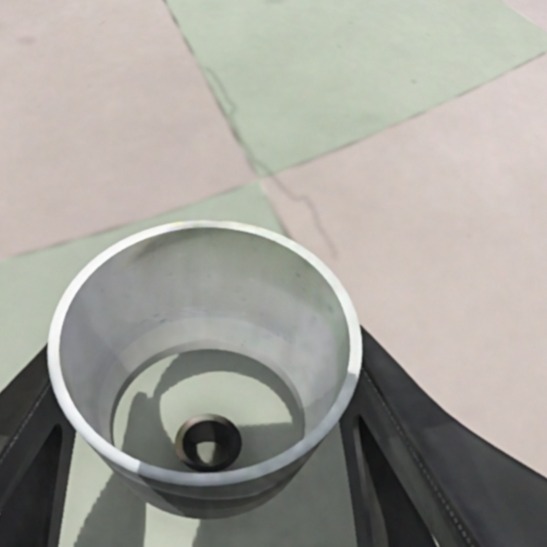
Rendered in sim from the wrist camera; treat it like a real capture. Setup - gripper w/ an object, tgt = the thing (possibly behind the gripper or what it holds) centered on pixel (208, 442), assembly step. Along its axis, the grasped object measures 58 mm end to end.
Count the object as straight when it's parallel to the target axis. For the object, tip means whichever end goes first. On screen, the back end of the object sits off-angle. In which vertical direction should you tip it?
Down
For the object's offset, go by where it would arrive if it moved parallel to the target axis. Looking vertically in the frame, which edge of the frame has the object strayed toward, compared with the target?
The top edge
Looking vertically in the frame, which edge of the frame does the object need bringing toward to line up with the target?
The bottom edge
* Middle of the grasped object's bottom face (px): (207,426)
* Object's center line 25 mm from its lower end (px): (206,397)
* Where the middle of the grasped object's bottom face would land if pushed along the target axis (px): (207,429)
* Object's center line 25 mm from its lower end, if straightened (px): (207,404)
